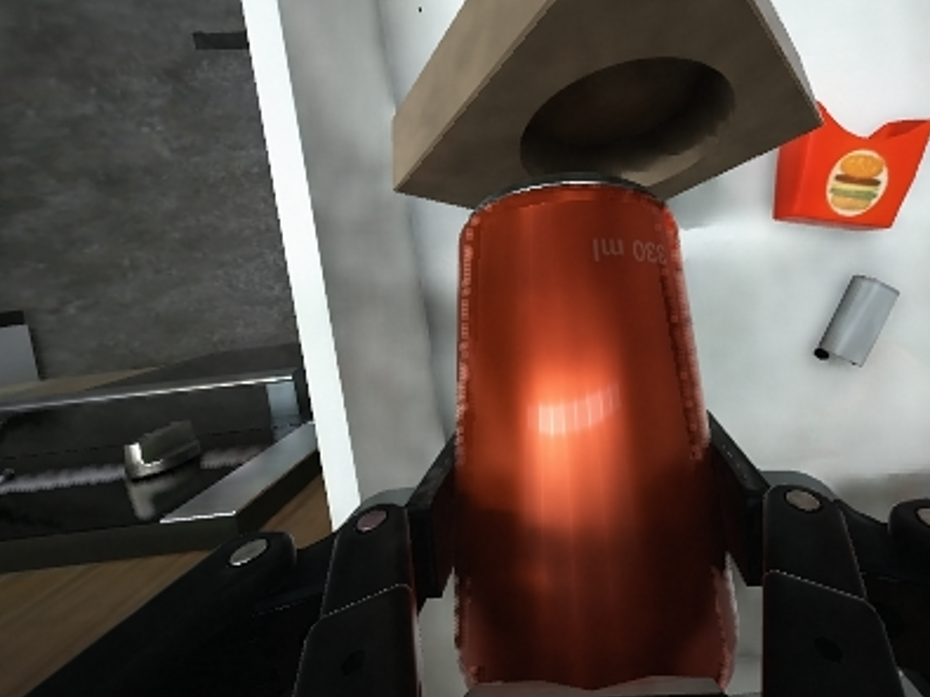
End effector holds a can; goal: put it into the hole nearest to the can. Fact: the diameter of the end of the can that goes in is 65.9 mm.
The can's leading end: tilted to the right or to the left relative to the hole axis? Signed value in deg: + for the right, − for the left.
4
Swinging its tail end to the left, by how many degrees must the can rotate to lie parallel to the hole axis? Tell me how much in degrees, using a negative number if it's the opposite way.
-4
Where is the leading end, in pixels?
(566, 214)
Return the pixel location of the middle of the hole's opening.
(623, 145)
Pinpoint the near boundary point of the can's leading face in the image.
(548, 169)
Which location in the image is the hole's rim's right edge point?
(731, 122)
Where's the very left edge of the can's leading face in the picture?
(484, 225)
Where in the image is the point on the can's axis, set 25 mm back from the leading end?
(571, 290)
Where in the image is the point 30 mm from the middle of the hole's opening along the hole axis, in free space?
(640, 232)
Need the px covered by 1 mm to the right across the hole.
3.2
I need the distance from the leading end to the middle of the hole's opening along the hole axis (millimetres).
18.7
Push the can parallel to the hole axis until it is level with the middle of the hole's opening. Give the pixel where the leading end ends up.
(558, 162)
